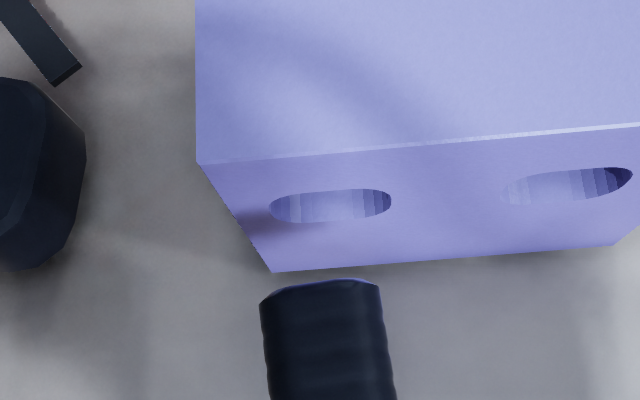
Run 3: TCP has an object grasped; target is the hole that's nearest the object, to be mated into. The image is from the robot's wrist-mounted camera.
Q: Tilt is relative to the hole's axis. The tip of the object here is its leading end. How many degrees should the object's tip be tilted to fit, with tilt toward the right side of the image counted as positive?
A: 5°
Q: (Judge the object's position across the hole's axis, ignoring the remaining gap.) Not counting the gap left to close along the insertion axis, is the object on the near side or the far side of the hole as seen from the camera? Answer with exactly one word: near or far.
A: far
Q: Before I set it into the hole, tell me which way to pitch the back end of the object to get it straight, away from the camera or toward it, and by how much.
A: Away from the camera by 4°
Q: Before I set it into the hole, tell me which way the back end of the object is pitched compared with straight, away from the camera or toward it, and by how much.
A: Toward the camera by 4°
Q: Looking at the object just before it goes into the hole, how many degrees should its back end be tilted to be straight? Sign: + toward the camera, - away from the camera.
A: -4°
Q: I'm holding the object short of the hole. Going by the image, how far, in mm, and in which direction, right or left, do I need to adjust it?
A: 4.3 mm, right
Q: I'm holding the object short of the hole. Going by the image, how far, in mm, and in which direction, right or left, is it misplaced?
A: 4.3 mm, left
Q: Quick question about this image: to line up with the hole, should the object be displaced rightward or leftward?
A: It should be displaced rightward.
